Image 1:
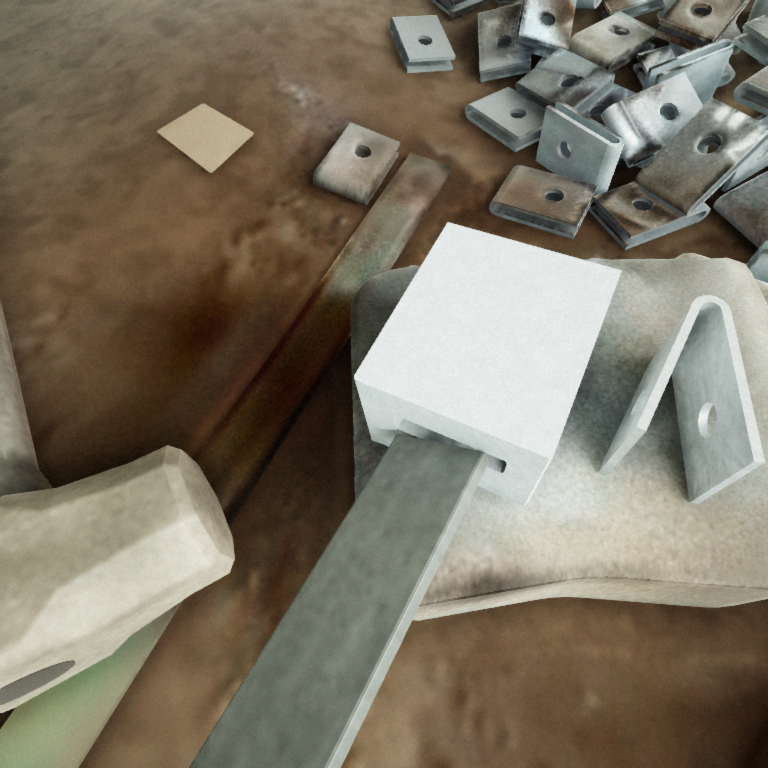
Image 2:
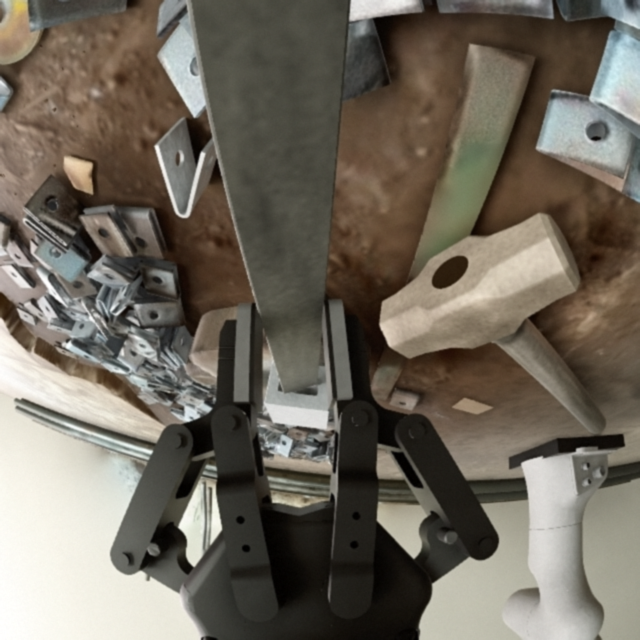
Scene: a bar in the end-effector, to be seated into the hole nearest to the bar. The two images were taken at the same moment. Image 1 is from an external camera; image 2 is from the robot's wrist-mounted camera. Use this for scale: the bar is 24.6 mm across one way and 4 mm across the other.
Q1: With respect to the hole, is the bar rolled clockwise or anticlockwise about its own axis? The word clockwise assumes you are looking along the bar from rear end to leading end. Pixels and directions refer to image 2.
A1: anticlockwise
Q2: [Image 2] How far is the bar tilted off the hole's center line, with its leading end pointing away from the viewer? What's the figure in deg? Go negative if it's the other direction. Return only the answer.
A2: 7
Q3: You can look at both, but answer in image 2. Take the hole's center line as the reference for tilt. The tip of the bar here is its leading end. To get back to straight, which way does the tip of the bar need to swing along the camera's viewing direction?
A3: Toward the camera
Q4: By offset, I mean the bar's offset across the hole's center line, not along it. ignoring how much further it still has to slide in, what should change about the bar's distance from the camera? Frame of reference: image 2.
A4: make it closer
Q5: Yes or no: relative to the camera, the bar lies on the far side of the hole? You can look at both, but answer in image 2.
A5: Yes
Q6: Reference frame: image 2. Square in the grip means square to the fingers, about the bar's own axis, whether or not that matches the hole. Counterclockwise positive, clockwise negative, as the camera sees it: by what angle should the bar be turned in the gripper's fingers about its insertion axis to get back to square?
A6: -14°
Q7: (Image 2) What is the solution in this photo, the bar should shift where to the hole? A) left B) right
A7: A
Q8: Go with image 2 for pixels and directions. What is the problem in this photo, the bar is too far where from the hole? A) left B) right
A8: B
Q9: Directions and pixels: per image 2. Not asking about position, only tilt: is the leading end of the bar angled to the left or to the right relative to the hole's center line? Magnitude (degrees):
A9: 0°
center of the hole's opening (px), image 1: [447, 443]
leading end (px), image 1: [441, 446]
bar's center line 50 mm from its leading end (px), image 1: [324, 655]
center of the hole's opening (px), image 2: [298, 388]
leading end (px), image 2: [300, 386]
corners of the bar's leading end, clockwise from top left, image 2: [282, 389], [315, 379], [317, 384], [283, 394]
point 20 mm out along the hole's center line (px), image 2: [296, 377]
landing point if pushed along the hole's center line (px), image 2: [300, 387]
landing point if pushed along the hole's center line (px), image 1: [442, 443]
